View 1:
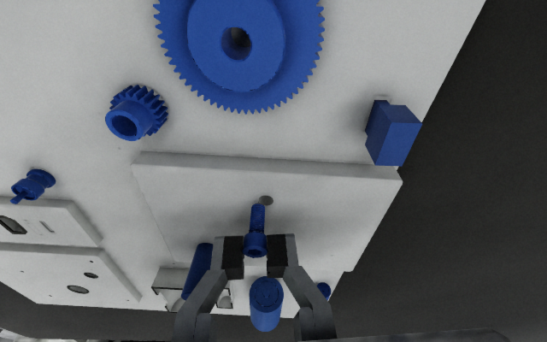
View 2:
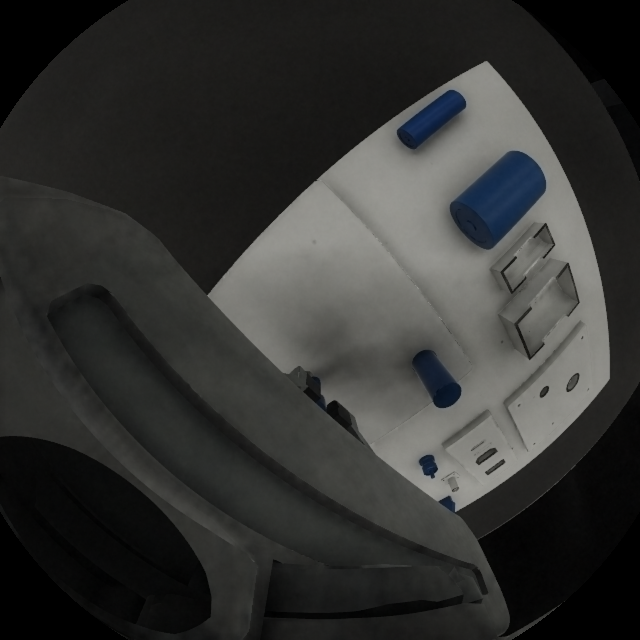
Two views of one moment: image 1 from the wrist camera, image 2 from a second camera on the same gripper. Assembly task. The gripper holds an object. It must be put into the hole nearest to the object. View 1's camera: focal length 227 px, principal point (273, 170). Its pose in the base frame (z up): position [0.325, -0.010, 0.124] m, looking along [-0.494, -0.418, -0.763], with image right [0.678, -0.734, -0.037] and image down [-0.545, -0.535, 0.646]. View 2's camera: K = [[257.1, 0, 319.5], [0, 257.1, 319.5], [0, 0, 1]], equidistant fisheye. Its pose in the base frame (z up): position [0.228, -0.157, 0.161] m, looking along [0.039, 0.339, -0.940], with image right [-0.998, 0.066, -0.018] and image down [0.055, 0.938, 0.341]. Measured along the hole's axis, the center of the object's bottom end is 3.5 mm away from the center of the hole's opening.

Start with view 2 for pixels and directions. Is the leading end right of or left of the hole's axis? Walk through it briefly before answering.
Leading end at (313, 382), hole at (306, 377)
Gap along the axis ≈ 3.5 mm
Pushed straight in, it lands at (313, 379)
Its miss has a component of 8.0 px right
Scale that way ≈ 1.66 px/mm
Offset = 8.0 / 1.66 = 4.8 mm
Final answer: Right
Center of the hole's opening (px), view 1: (265, 200)
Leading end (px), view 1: (258, 207)
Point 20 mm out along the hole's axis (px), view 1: (263, 228)
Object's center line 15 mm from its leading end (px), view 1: (256, 229)
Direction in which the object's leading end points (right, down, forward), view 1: [0.01, -0.70, 0.72]
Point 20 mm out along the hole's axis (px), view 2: (303, 397)
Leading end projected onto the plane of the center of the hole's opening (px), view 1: (258, 202)
